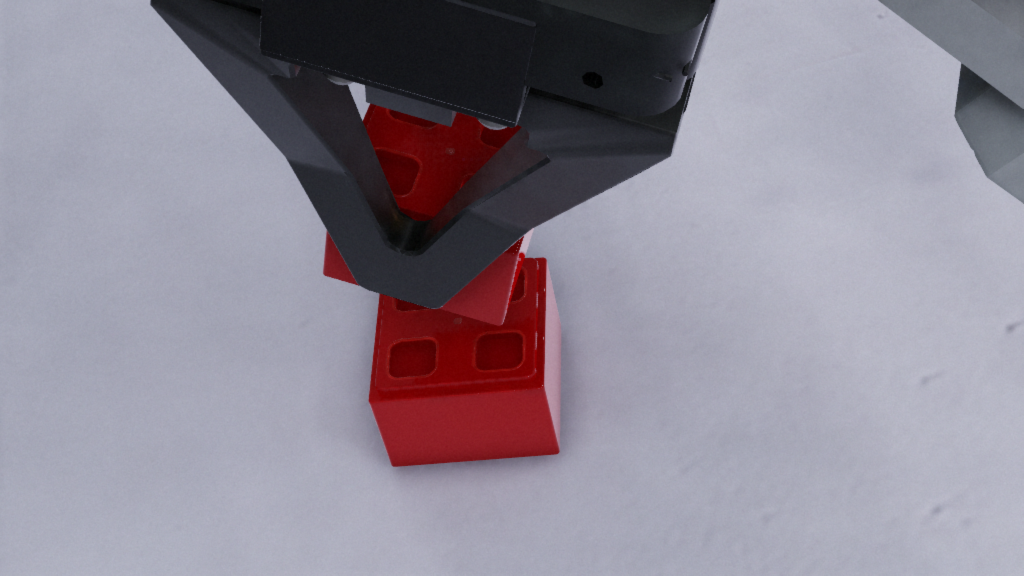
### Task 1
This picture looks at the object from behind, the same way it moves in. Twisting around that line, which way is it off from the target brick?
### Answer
Clockwise.
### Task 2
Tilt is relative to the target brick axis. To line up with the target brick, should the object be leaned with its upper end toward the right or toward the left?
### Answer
Its upper end should be leaned toward the left.
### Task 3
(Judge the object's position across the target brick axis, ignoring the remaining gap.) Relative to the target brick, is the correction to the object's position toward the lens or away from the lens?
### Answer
Toward the lens
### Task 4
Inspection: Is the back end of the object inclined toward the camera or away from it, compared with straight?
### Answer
The back end is inclined 9° toward the camera.
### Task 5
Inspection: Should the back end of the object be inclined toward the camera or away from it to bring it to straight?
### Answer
The back end should be inclined 9° away from the camera.
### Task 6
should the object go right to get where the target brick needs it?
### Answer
no
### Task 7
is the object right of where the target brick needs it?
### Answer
yes
